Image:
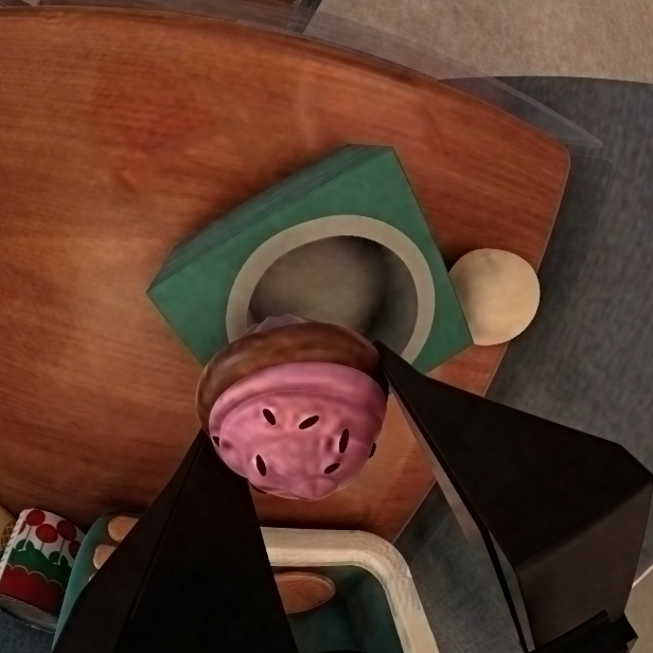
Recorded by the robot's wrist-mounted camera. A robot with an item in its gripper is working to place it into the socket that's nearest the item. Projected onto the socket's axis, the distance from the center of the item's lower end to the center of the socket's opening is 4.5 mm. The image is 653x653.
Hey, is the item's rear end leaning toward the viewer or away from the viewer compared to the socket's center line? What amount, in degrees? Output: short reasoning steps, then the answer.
Leading end at x=283, y=347
50 mm back along its center line: x=312, y=487
If it were straight, that would be at x=306, y=464
The difference has a component of 26.9 px away from the viewer
At about 2.93 px/mm, that's 26.9 / 2.93 = 9.2 mm
Its rear end leans asin(9.2 / 50) = 11° that way, so its leading end points toward the viewer
Answer: away, 11°
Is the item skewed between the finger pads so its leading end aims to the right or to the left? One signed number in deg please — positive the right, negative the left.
0
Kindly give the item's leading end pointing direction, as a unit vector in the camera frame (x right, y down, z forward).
[-0.17, -0.51, 0.85]
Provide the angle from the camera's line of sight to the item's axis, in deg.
41°
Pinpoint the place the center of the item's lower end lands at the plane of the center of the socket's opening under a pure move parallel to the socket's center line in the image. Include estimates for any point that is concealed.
x=281, y=340
